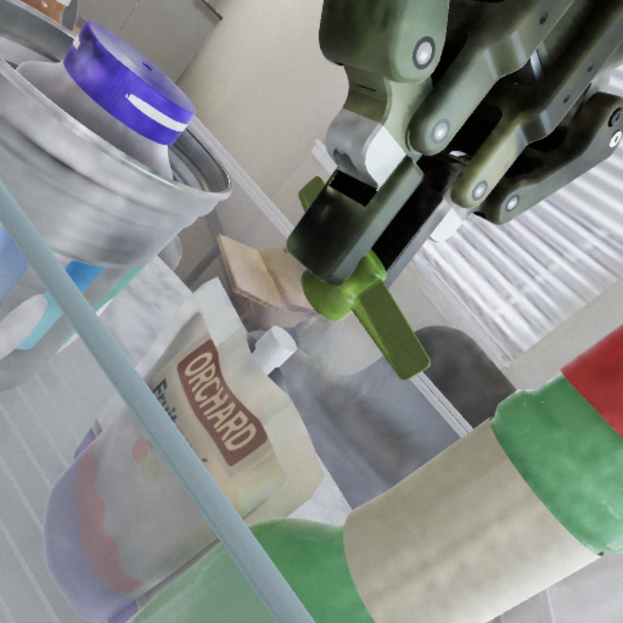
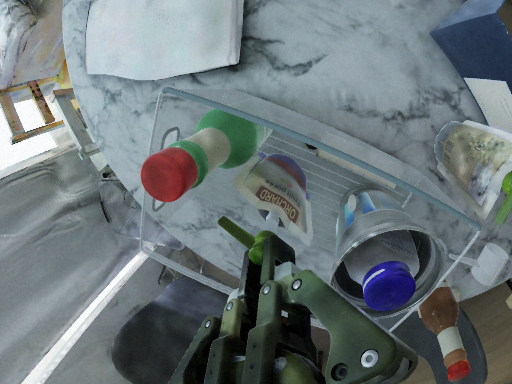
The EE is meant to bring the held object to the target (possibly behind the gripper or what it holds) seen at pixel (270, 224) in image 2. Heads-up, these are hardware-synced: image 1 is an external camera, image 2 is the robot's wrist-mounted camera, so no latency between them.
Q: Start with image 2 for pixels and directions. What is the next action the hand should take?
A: Swing the held object's back end 7.9 degrees to the right and 4.3 degrees further from the camera, pivoting on its leading end. Move the held object 1.8 mm to the left and 3.5 mm nearer to the camera. Then push it straight on.
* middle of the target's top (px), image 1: [284, 338]
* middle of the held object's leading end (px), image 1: [317, 299]
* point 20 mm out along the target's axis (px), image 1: [331, 291]
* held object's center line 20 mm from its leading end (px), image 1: [371, 258]
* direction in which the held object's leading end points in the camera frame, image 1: [-0.74, 0.55, 0.39]
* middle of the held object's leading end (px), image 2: [268, 241]
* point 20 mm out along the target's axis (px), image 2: [265, 241]
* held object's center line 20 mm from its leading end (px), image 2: [258, 256]
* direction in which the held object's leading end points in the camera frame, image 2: [0.33, -0.29, 0.90]
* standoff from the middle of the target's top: 14.3 mm
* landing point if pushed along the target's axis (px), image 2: [272, 229]
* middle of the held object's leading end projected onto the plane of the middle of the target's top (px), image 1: [284, 331]
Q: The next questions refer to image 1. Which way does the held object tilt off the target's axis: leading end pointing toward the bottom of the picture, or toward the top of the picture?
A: up
